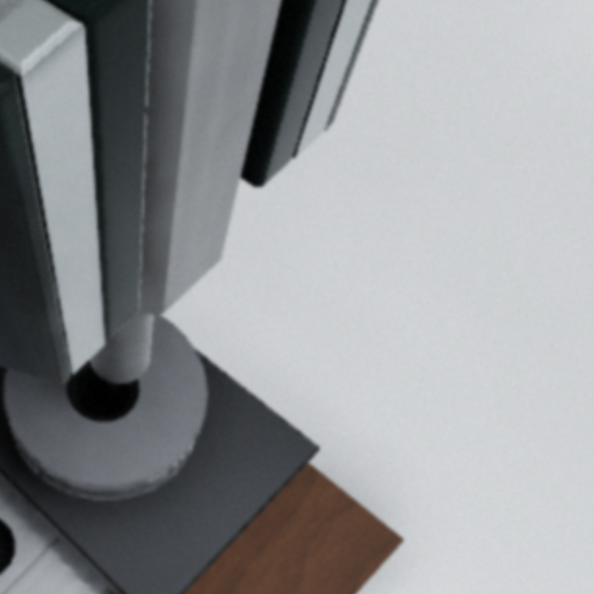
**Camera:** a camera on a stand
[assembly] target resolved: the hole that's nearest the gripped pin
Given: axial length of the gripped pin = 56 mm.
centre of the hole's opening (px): (102, 387)
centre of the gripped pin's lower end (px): (119, 359)
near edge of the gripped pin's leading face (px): (118, 386)
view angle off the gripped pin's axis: 21°
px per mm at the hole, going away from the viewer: 7.9
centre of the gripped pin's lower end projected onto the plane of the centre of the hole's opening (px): (116, 398)
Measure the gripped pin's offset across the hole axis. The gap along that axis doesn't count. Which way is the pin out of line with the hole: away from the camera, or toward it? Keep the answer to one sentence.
It is out of line toward the camera.
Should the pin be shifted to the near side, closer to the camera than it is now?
No
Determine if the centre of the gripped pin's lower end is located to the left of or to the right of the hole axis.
right
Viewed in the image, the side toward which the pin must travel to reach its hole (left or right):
Left
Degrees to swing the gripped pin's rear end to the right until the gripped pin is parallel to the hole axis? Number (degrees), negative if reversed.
2
